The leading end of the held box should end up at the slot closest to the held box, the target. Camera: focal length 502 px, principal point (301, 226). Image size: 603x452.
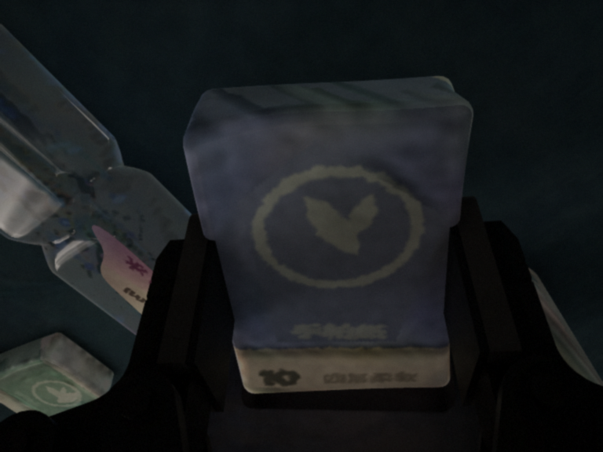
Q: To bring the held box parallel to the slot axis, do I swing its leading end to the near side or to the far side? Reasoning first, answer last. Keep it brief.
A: If it were straight, the held box would be seen about 35° from end-on
It's seen about 41° from end-on
Its rear end leans 41 - 35 = 6° to the far side, so its leading end points to the near side
Final answer: Far side

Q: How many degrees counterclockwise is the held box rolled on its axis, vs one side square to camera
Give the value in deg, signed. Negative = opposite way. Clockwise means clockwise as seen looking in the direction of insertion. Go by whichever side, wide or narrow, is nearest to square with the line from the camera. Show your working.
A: Across its leading end, its midline runs from (245, 365) to (441, 359)
Square to the camera, that would run from (245, 368) to (440, 356)
So it's rolled about 3° clockwise
Final answer: -3

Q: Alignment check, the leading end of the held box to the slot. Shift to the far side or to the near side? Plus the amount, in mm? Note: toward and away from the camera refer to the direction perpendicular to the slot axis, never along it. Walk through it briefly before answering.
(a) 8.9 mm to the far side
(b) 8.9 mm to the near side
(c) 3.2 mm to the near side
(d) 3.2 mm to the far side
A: Leading end at (341, 362), slot at (343, 366)
Gap along the axis ≈ 6.8 mm
Pushed straight in, it lands at (343, 376)
Its miss has a component of 9.7 px to the near side
Scale that way ≈ 3.04 px/mm
Offset = 9.7 / 3.04 = 3.2 mm
Final answer: d

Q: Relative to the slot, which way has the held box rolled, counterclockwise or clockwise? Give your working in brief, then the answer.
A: Across its leading end, its midline runs from (245, 365) to (441, 359)
Matched to the slot, that would run from (246, 362) to (441, 362)
So it's rolled about 2° counterclockwise
Final answer: Counterclockwise

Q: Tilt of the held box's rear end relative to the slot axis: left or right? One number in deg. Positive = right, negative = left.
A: +1

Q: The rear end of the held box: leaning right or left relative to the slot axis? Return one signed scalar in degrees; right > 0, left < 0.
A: +1
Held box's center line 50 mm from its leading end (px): (329, 207)
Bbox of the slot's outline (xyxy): [241, 327, 455, 412]
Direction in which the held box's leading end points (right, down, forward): [0.10, 0.83, 0.55]
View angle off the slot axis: 34°
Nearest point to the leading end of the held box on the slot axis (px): (341, 352)
